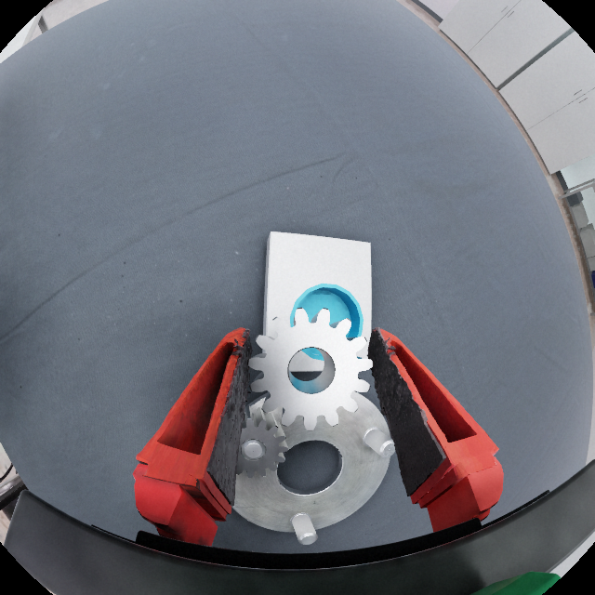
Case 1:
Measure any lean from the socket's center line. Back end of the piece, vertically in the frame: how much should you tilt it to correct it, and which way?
3.3°, down
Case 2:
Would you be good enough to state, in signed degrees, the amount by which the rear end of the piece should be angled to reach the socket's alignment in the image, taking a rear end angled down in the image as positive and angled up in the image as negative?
+3.3°
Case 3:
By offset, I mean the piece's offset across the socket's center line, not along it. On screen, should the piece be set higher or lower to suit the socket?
higher
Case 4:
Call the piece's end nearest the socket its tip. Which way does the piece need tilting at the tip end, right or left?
Left
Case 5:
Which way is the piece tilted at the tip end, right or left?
Right
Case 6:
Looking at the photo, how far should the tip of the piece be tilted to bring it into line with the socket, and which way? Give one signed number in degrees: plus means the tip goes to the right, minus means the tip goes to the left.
-10.3°
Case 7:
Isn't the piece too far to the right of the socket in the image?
No
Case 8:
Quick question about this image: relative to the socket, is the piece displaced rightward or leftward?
It's displaced leftward.
